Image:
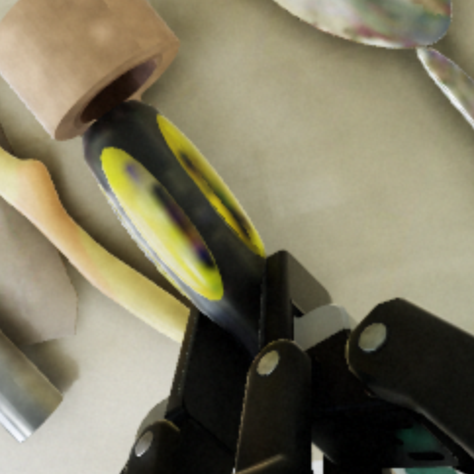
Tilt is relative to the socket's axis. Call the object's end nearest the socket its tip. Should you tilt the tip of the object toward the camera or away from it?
toward
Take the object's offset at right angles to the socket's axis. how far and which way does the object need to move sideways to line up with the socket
6.5 mm right
